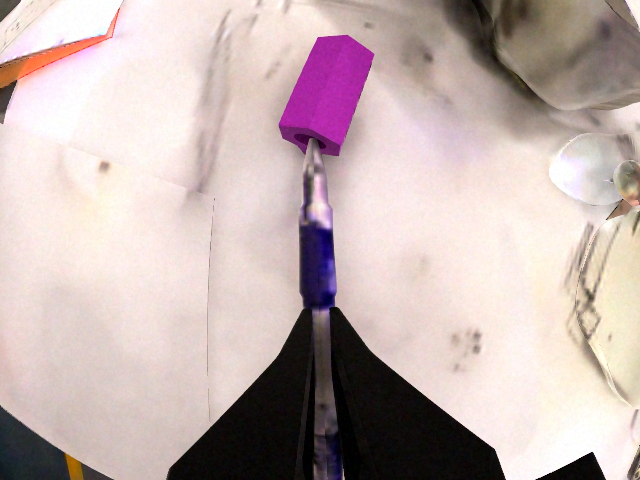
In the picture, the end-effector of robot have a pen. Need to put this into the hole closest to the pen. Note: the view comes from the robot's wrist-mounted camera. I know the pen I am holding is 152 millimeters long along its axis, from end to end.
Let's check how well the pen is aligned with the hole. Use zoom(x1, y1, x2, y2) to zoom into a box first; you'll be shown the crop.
zoom(230, 100, 380, 250)
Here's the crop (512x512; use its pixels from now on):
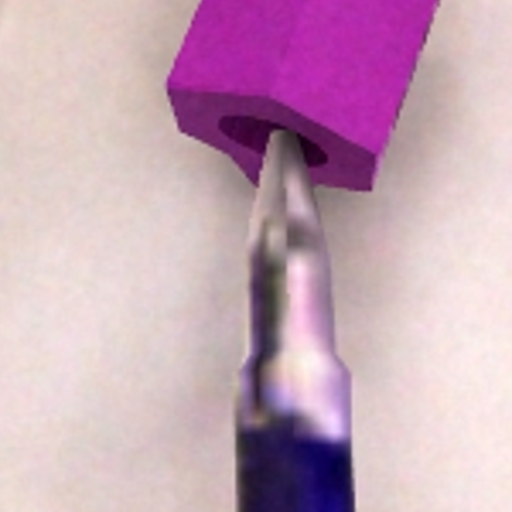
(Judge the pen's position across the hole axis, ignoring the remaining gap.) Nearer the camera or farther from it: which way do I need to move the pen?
Farther from it.
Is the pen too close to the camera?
Yes.
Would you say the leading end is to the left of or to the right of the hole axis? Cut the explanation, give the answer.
right
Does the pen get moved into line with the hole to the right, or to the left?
left
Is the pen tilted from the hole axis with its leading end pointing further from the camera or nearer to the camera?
further
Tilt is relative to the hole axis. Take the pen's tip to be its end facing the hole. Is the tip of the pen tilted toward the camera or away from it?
away
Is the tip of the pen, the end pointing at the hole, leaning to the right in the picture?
No
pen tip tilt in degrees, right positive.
-21
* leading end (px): (283, 133)
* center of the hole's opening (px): (272, 141)
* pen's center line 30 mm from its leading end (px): (294, 411)
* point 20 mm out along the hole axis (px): (211, 304)
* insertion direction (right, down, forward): [0.33, -0.94, 0.03]
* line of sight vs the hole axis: 72°
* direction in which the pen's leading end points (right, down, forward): [-0.04, -1.00, 0.03]
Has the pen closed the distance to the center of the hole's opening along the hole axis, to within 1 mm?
yes
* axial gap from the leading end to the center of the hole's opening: 1 mm
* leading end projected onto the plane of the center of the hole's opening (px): (285, 127)
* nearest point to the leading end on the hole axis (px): (269, 148)
